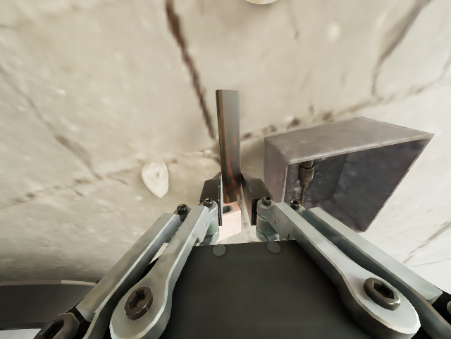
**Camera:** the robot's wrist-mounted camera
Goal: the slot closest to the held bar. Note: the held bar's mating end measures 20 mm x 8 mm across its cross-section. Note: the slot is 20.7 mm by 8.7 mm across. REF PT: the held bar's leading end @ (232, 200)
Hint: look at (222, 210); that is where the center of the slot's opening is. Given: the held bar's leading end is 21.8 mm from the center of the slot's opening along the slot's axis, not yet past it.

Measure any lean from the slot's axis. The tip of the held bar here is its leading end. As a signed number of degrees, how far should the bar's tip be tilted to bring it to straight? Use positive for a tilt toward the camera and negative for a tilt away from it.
-15.4°
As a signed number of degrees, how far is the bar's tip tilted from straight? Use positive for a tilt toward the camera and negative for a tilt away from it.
+15.4°
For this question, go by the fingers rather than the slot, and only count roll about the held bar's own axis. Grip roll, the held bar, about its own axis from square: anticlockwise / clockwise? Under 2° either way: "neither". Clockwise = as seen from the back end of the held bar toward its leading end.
Anticlockwise
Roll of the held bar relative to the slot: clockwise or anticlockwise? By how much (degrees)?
6.1° anticlockwise
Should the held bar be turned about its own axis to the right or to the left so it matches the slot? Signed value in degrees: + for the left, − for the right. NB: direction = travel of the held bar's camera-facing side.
6.1
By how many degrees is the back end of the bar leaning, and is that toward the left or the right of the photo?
1.8°, toward the right.
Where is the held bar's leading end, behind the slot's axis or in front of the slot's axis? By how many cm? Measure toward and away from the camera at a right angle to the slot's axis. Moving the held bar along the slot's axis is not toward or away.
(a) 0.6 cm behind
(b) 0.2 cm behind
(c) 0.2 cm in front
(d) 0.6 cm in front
d
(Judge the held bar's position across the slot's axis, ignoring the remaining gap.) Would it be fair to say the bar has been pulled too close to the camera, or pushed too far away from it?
pulled
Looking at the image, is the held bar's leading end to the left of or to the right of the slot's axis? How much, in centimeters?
1.2 cm right
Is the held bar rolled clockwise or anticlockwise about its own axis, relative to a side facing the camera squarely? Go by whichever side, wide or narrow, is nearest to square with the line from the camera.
Anticlockwise
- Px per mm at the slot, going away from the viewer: 0.7
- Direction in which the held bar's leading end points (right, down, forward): [0.06, 0.95, 0.32]
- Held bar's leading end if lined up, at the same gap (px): (220, 197)
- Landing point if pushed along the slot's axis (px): (233, 213)
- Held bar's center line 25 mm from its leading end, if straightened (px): (231, 181)
